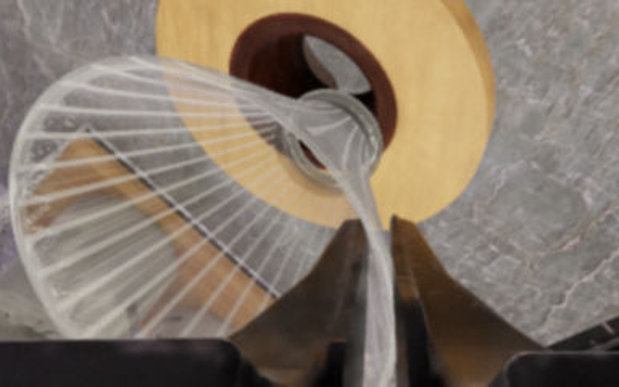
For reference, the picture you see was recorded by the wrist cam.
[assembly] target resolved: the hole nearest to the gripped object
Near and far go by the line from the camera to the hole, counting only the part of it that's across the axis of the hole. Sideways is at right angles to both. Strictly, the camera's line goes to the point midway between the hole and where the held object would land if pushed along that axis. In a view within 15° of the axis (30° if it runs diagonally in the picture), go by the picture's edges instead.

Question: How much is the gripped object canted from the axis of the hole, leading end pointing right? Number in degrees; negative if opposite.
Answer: 7
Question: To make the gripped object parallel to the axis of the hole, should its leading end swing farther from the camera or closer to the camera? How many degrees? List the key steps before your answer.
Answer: If it were straight, the gripped object would be seen about 44° from end-on
It's seen about 33° from end-on
Its back end leans 44 - 33 = 11° closer to the camera, so its leading end points farther from the camera
=> closer, 11 degrees
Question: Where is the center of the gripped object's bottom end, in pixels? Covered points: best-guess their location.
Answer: (333, 138)
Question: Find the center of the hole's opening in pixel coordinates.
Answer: (309, 97)
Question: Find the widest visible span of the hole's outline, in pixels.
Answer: 141 px
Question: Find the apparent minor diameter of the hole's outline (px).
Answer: 103 px
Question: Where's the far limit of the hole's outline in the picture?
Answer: (282, 137)
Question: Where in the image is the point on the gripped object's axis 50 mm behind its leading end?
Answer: (253, 211)
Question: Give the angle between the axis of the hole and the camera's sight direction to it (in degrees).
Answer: 42 degrees
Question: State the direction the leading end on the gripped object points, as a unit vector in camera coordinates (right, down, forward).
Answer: [0.35, -0.36, 0.86]
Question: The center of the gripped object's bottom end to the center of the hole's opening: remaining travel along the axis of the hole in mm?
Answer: 12.9 mm
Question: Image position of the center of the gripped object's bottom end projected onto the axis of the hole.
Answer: (292, 118)
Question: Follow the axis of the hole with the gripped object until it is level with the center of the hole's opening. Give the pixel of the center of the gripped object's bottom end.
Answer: (349, 116)
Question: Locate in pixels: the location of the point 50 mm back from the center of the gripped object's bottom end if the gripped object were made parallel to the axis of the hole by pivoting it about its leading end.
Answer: (258, 248)
